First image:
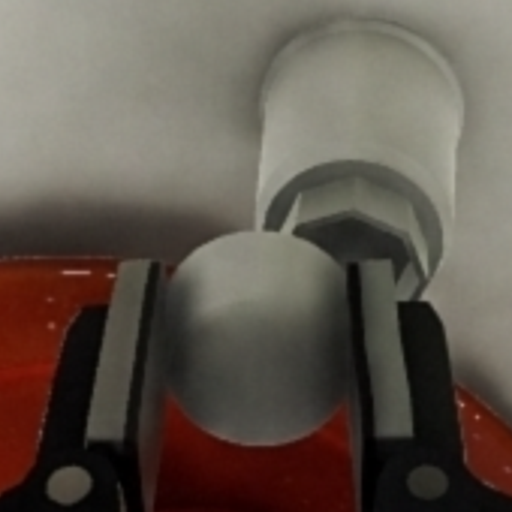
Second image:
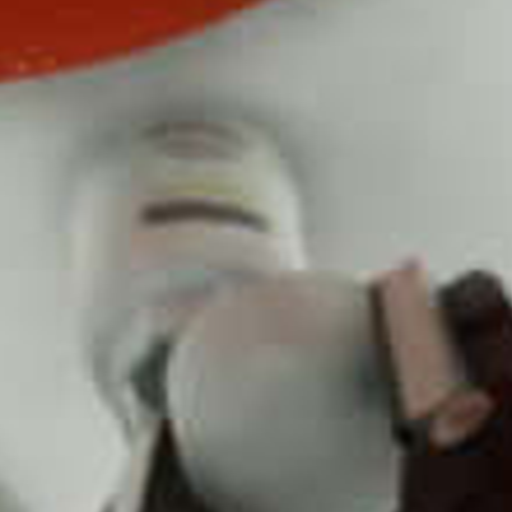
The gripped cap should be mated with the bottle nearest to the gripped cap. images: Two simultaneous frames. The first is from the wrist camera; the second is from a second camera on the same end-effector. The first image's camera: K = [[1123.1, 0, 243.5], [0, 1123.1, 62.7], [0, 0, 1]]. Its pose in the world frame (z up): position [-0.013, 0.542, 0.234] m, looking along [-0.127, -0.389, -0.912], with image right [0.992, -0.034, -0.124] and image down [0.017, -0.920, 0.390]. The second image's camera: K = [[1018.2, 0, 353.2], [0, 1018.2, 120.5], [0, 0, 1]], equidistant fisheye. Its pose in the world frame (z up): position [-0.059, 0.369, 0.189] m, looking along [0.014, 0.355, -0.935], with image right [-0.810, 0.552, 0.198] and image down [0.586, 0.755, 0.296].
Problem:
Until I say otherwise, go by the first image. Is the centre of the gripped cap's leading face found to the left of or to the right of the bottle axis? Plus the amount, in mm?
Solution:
left, 14 mm
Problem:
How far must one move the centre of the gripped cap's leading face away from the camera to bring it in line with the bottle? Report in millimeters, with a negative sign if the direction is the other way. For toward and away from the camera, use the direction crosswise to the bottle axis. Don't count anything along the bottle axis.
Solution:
-3
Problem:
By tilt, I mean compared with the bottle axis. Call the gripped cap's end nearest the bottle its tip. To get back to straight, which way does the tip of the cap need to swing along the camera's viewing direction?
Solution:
Toward the camera
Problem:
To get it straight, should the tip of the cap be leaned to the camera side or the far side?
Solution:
Lean it 2.9° to the camera side.
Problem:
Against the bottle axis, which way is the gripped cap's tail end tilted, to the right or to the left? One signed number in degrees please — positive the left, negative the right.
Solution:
-4.7
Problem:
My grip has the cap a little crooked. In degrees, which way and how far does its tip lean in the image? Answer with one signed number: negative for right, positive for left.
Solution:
4.7°
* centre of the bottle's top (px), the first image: (349, 277)
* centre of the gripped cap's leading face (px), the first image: (260, 318)
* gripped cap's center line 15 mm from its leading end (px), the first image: (257, 374)
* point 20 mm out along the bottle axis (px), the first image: (344, 351)
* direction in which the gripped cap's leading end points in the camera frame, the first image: [0.04, -0.35, 0.93]
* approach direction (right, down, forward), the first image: [0.12, -0.39, 0.91]
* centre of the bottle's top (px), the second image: (207, 403)
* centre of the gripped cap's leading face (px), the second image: (297, 383)
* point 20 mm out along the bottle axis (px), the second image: (220, 494)
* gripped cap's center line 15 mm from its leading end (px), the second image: (311, 463)
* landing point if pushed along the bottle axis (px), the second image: (285, 340)
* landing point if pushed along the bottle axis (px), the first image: (267, 280)
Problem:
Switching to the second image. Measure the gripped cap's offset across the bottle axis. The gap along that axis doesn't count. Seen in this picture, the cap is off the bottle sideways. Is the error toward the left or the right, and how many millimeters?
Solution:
Toward the right, 12 mm
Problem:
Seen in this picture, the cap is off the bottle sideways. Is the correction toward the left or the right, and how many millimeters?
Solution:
Toward the left, 12 mm
